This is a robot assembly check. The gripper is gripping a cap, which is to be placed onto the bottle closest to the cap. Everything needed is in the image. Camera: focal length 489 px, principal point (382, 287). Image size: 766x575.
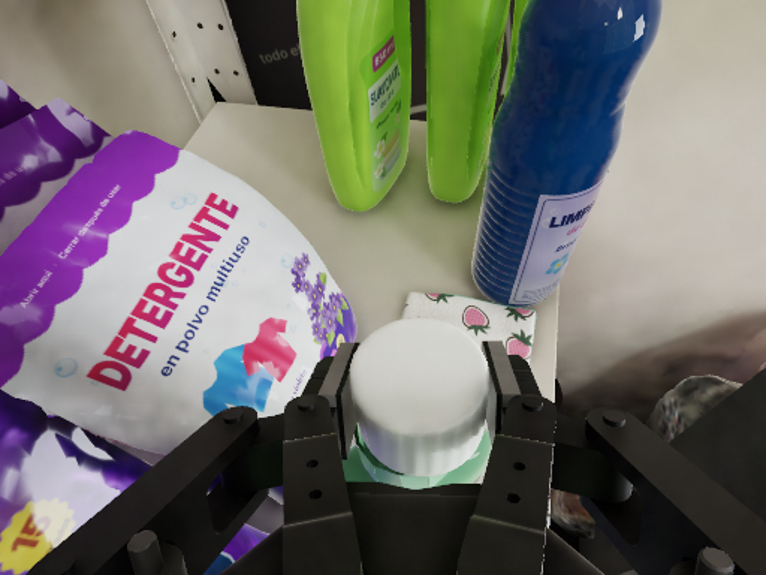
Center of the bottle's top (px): (404, 420)
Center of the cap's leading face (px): (421, 417)
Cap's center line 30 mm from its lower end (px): (419, 375)
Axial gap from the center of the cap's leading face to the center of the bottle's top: 3.2 mm
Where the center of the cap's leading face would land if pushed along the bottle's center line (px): (421, 420)
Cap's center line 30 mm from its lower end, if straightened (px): (420, 381)
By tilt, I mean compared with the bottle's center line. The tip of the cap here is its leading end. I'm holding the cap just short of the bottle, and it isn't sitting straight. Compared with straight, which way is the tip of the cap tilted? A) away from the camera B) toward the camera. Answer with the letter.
B
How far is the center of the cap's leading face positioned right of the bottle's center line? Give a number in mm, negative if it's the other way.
6.1
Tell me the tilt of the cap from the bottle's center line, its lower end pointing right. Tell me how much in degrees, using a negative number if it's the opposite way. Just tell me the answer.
1
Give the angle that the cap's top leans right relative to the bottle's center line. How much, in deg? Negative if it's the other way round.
-1
